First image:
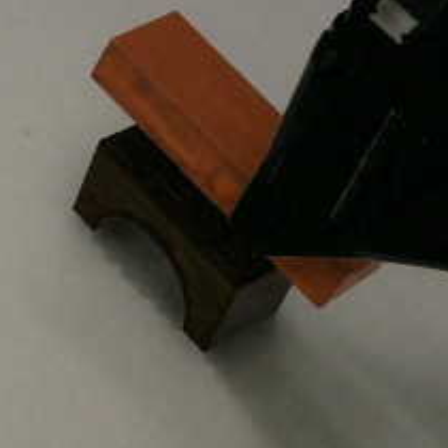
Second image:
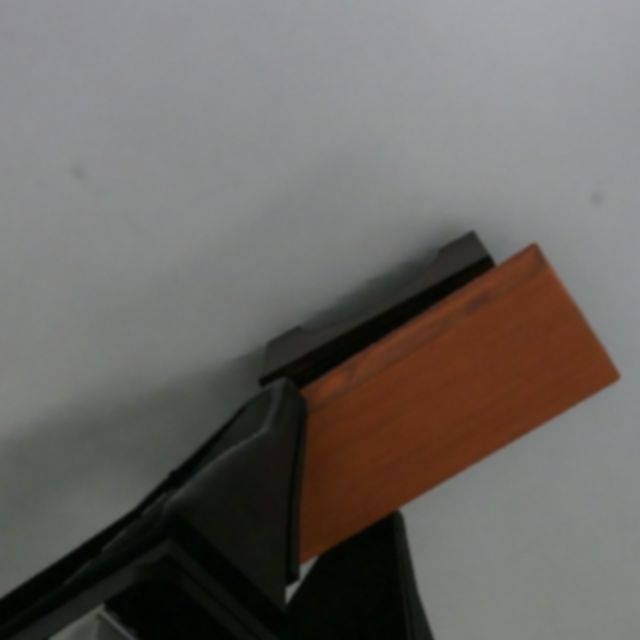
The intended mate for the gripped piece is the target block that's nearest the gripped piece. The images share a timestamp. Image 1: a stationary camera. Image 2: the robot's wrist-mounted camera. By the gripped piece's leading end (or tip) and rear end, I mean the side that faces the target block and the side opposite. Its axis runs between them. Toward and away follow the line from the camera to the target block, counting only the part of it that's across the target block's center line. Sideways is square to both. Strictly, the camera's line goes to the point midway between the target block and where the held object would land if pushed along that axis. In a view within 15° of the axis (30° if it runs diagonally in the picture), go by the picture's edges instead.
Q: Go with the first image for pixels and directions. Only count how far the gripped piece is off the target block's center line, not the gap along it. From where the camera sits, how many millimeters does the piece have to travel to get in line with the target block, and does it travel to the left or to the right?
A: 4 mm, to the left
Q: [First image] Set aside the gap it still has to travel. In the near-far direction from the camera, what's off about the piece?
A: It's too near the camera.
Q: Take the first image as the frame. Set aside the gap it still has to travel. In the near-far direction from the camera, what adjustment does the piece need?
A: Move it farther from the camera.
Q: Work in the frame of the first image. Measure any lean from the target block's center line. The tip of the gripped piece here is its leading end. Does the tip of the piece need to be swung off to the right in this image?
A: Yes.
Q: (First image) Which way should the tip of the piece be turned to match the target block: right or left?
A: Right
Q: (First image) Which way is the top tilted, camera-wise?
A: Away from the camera.
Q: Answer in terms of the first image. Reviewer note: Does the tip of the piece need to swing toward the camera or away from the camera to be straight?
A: The tip needs to swing 5° away from the camera.
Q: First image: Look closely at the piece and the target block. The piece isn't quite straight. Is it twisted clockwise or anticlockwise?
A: anticlockwise
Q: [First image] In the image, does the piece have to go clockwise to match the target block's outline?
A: Yes.
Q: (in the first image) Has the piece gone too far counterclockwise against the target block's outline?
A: Yes
